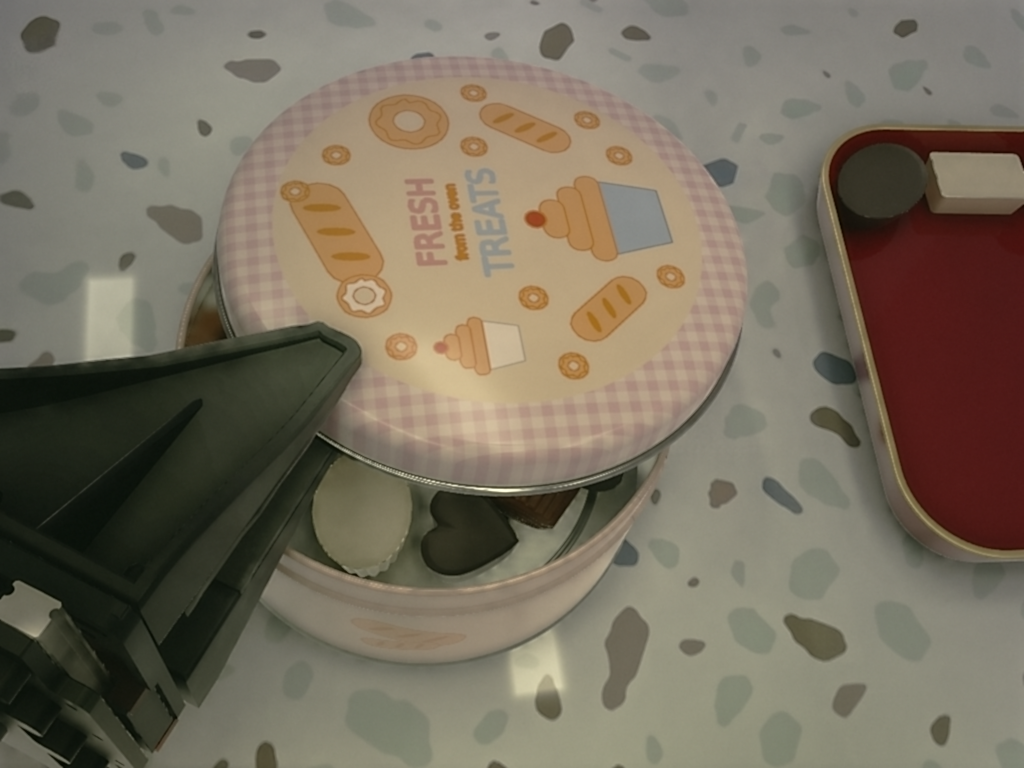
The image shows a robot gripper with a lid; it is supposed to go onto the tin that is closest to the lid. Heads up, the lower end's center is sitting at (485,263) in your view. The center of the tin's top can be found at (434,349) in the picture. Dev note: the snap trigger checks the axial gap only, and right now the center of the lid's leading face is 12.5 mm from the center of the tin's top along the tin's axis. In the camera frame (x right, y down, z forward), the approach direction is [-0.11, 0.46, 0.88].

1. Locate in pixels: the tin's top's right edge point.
(684,380)
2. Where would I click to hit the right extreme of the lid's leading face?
(741,301)
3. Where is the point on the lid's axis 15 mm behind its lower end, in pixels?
(492,225)
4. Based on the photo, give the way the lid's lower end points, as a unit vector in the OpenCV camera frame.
[-0.14, 0.56, 0.82]
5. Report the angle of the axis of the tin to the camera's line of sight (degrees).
29.6 degrees
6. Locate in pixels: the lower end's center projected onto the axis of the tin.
(437,325)
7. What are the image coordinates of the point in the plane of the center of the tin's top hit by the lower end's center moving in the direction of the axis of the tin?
(481,289)
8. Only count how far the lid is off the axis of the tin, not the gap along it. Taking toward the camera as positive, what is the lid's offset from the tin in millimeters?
-20.4 mm
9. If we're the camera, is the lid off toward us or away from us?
away from us
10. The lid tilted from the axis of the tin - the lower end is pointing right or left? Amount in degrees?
Left, 1.3 degrees
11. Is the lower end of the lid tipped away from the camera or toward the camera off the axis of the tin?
Toward
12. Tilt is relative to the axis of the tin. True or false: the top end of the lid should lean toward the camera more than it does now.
True
